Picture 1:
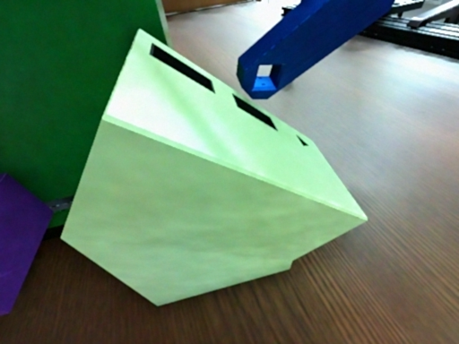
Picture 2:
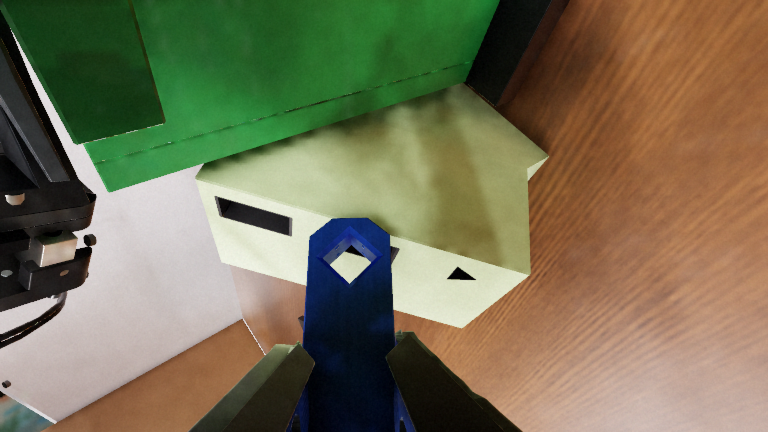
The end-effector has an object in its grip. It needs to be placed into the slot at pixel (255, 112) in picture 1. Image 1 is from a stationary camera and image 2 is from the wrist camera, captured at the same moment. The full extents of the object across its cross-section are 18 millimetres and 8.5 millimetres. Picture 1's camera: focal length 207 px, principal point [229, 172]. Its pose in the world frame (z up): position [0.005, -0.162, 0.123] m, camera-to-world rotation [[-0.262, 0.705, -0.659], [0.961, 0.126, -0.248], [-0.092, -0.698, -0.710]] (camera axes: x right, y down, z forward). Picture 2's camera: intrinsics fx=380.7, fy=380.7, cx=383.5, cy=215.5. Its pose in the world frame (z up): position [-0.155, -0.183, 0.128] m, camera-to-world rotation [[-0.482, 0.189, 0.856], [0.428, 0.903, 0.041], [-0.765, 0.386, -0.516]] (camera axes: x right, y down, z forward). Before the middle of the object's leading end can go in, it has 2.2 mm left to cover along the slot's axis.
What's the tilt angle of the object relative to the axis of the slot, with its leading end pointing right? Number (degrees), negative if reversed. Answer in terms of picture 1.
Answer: -15
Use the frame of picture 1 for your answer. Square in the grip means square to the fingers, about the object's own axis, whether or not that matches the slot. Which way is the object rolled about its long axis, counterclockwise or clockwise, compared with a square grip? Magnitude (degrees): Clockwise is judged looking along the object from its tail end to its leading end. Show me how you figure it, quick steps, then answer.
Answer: Across its leading end, its midline runs from [236, 78] to [251, 95]
Square in the fingers, that would run from [235, 78] to [251, 95]
So it's rolled about 2° counterclockwise
Final answer: Counterclockwise, 2°
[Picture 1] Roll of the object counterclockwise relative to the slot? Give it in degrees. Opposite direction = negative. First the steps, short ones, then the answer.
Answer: Across its leading end, its midline runs from [236, 78] to [251, 95]
Matched to the slot, that would run from [235, 76] to [252, 97]
So it's rolled about 10° counterclockwise
Final answer: 10
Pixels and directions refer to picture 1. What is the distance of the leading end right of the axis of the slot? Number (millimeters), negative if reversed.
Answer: -9.3
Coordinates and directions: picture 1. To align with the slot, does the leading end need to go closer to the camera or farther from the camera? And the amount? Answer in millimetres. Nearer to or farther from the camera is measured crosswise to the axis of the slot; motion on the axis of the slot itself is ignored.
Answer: Closer, 9.0 mm
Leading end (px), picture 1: [244, 87]
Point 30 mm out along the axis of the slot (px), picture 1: [322, 33]
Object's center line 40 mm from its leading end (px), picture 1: [347, 4]
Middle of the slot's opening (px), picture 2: [359, 246]
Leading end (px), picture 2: [350, 225]
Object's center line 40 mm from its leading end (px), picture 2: [349, 414]
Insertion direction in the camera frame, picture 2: [0.19, -0.80, 0.57]
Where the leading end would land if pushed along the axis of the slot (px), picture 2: [353, 218]
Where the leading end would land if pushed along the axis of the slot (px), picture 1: [240, 92]
